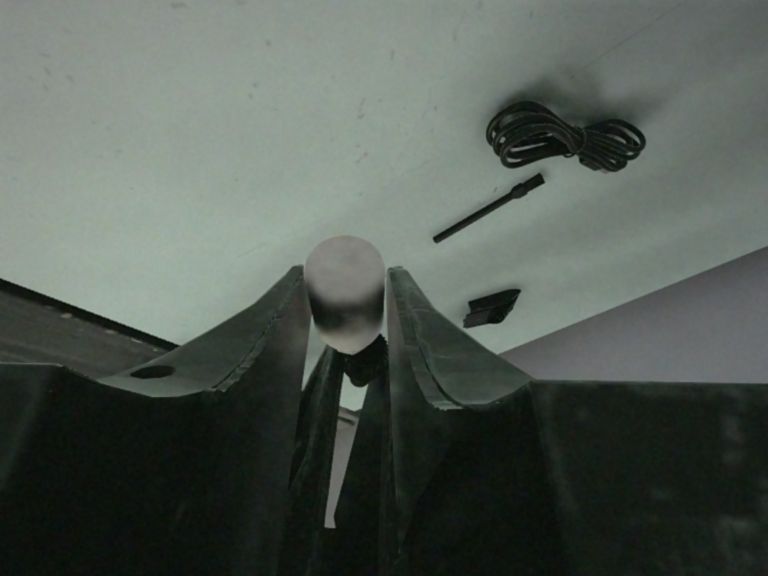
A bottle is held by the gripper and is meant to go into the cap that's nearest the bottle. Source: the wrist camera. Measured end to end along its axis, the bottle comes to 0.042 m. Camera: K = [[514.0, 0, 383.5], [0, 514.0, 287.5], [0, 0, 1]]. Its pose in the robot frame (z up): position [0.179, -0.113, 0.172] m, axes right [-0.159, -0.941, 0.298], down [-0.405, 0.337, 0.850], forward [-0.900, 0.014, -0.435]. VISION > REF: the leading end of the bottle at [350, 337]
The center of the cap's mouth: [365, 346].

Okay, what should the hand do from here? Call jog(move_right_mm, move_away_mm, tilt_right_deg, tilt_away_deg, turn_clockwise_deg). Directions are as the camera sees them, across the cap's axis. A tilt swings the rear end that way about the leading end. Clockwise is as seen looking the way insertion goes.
jog(5.3, 2.9, 5, 7, 0)
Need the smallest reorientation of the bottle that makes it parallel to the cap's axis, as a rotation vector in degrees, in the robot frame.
[1, 4, -8]
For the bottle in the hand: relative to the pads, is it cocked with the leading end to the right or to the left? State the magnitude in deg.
Right, 1°
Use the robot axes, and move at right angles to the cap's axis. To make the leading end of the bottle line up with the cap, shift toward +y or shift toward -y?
-y
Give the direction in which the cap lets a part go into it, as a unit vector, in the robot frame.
[-0.94, 0.33, 0.11]
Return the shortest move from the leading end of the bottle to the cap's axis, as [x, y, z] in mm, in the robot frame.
[-2.0, -5.7, -0.4]
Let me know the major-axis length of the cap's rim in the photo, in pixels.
41 px
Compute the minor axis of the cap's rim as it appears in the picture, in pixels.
35 px
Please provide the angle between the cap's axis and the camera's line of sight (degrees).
30°
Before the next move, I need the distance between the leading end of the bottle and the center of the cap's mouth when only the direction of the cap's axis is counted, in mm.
9.4 mm
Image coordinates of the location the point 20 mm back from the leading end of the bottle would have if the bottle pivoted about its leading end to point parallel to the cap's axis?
[355, 300]
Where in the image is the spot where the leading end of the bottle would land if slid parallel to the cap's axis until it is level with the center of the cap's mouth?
[348, 351]
